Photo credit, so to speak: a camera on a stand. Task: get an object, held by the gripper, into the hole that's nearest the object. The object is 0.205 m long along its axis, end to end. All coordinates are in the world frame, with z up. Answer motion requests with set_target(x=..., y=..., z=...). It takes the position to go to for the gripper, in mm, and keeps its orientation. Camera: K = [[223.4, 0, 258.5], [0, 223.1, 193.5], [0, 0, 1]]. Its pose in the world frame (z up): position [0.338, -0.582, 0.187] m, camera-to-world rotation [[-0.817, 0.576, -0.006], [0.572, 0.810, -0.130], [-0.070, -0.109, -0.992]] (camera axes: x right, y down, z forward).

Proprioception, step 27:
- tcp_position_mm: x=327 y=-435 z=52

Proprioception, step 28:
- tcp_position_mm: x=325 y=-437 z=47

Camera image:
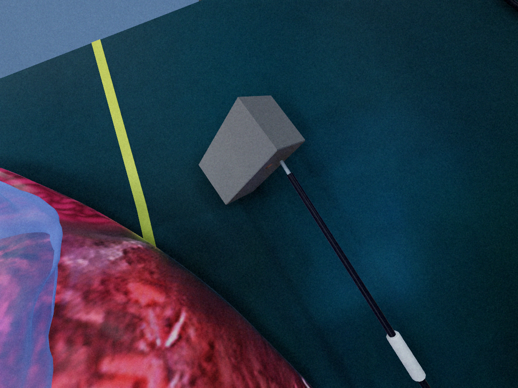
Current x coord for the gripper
325 mm
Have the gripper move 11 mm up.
set_target(x=325, y=-437, z=58)
